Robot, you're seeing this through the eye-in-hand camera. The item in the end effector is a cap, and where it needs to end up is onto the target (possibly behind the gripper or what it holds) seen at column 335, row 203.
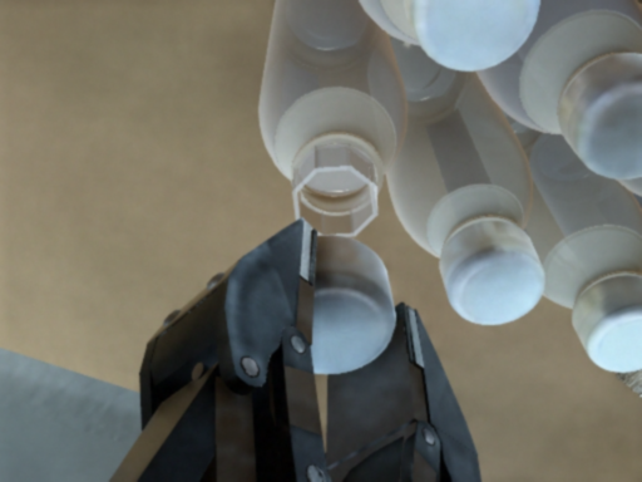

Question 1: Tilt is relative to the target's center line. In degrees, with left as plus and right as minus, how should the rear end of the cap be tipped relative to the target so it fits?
+3°
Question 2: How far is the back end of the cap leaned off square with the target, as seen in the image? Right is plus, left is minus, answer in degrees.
3°
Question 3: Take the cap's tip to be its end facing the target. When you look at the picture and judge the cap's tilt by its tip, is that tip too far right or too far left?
The tip is too far left.
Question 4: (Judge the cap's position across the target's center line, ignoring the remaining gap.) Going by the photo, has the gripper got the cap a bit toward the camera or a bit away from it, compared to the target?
A bit away from the camera, 5.4 mm.
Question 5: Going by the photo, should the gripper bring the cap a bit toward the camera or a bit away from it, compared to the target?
A bit toward the camera, 5.4 mm.
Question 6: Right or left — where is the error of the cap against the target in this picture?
Left
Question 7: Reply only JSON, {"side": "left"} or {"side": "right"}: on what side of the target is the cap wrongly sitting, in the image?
{"side": "left"}
